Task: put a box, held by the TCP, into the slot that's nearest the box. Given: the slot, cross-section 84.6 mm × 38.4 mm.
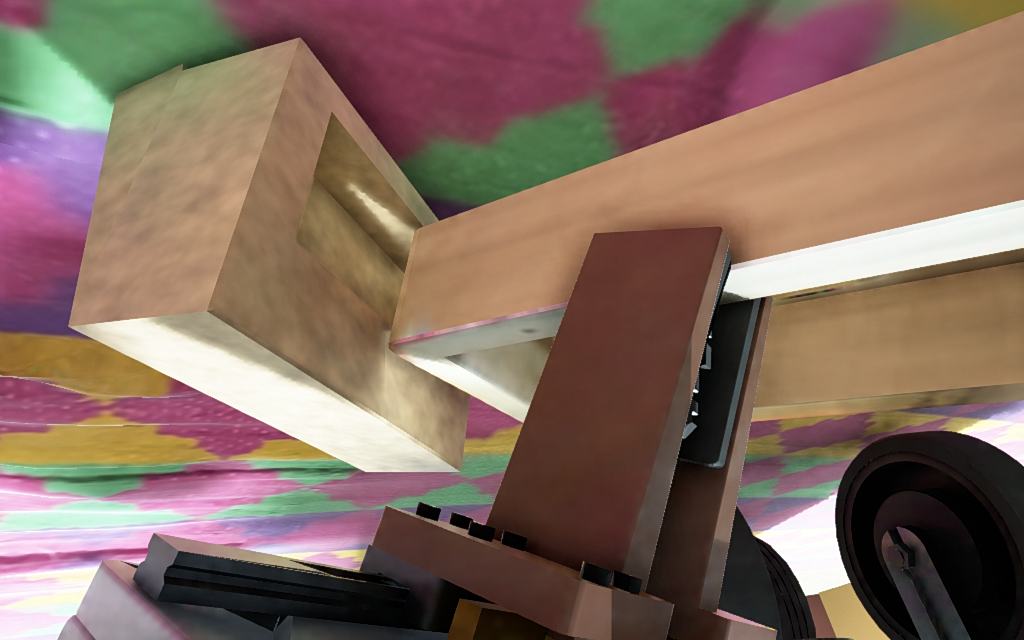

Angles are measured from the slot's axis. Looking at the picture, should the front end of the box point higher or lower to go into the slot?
higher

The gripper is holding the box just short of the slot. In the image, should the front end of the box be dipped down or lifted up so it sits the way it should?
up

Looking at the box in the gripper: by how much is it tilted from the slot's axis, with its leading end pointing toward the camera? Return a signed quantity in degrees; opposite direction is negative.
-16

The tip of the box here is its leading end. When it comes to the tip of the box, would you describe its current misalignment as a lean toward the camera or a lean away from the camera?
Away

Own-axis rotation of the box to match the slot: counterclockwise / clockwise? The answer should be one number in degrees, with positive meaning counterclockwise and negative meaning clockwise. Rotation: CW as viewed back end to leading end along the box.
0

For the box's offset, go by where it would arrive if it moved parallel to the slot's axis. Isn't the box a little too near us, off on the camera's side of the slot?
No

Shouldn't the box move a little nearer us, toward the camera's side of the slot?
Yes
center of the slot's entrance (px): (401, 265)
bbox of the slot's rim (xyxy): [294, 111, 467, 382]
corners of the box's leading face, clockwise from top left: (410, 237), (556, 342), (546, 436), (384, 349)
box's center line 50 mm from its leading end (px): (624, 318)
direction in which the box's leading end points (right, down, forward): [-0.79, 0.17, 0.59]
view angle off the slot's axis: 61 degrees
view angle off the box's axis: 51 degrees
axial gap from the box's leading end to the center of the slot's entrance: 12.8 mm
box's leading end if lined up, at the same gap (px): (440, 260)
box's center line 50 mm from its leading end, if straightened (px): (641, 334)
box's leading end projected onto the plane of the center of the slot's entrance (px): (448, 348)
